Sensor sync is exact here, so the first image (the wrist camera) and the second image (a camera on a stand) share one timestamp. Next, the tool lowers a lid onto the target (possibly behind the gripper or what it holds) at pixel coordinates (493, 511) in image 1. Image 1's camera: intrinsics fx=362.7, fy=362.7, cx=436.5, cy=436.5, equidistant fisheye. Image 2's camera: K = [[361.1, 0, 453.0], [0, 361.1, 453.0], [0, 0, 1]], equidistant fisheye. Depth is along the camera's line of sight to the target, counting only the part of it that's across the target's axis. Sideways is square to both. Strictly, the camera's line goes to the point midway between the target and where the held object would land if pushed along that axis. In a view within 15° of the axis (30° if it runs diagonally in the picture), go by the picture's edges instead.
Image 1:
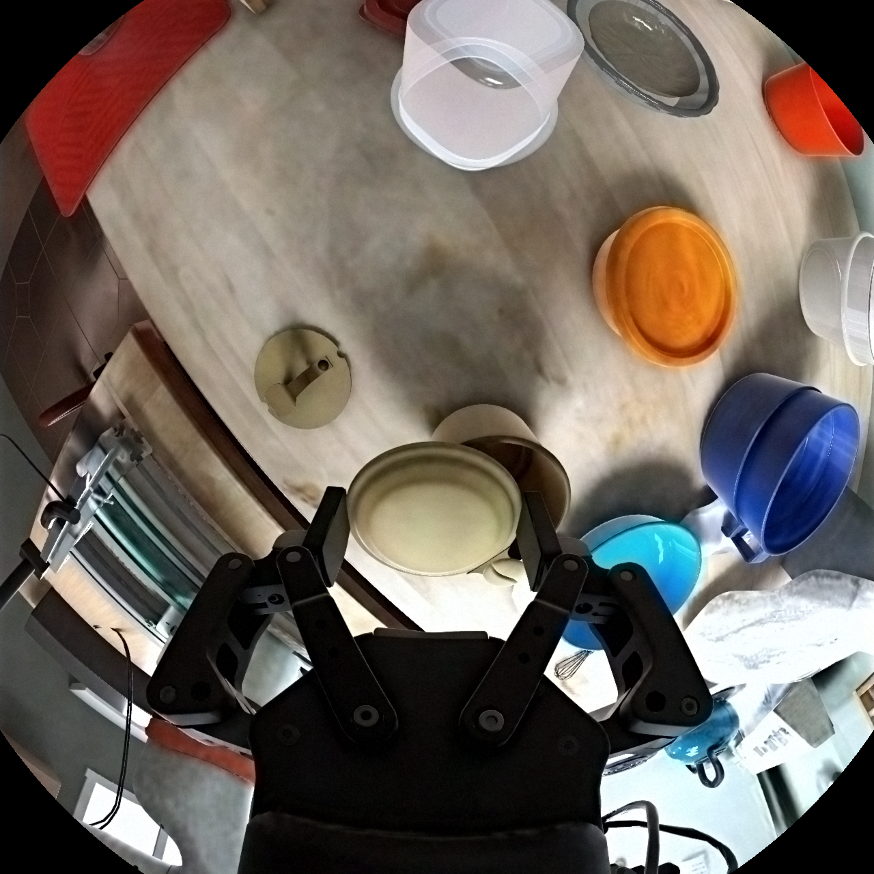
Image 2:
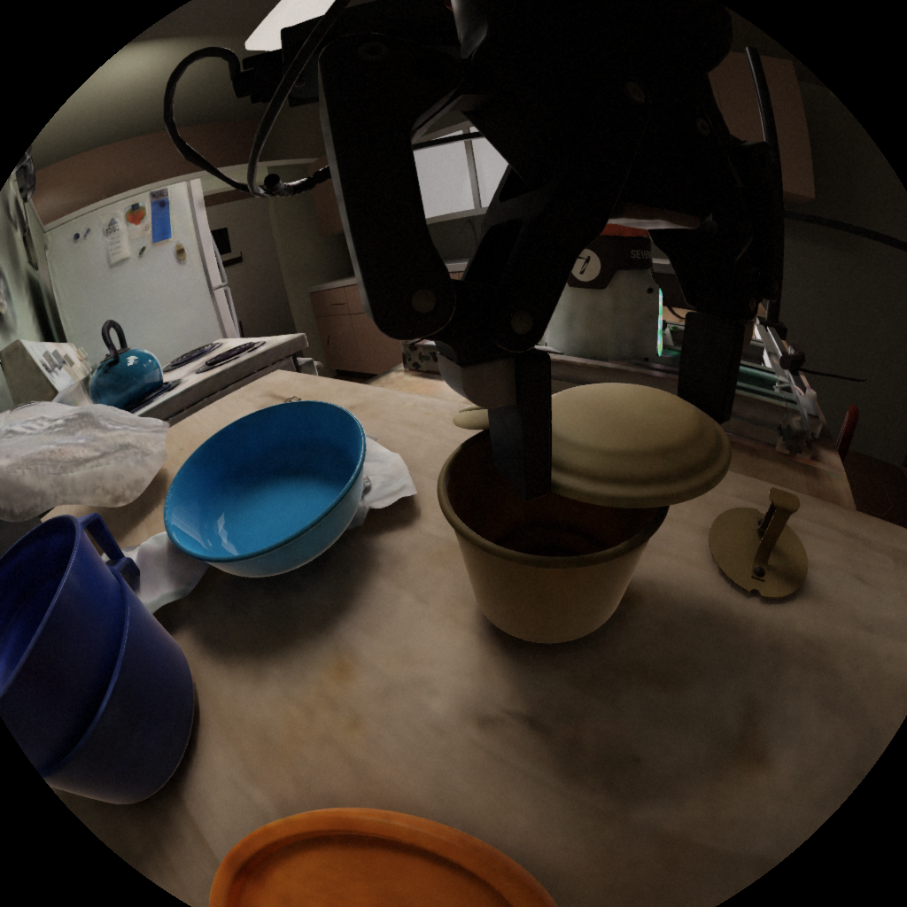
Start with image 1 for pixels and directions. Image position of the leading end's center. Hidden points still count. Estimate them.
[433, 517]
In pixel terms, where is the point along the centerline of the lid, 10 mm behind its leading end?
[433, 534]
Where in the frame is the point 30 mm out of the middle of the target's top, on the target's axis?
[503, 560]
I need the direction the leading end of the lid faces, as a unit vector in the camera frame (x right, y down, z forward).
[0.00, -0.50, 0.87]
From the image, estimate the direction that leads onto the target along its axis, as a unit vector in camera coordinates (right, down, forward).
[0.00, -0.43, 0.90]
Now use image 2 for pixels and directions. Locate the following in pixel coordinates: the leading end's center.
[619, 436]
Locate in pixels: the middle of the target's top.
[554, 470]
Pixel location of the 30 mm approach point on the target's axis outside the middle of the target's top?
[555, 374]
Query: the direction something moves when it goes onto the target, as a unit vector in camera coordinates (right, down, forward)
[0.14, 0.83, 0.54]
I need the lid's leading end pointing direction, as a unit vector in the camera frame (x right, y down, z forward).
[0.16, 0.87, 0.47]
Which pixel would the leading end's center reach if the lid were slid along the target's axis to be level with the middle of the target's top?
[618, 445]
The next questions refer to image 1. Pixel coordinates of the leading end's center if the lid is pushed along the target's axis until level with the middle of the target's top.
[434, 512]
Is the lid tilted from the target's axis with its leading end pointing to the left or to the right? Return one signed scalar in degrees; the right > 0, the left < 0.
1
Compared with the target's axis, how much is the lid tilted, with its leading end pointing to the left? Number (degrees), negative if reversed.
-1
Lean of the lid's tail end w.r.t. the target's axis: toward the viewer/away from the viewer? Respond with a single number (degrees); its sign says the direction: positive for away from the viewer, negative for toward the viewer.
4
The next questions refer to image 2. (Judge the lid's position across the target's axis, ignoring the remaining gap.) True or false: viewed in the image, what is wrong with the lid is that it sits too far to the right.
True
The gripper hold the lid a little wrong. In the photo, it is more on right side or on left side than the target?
Right side
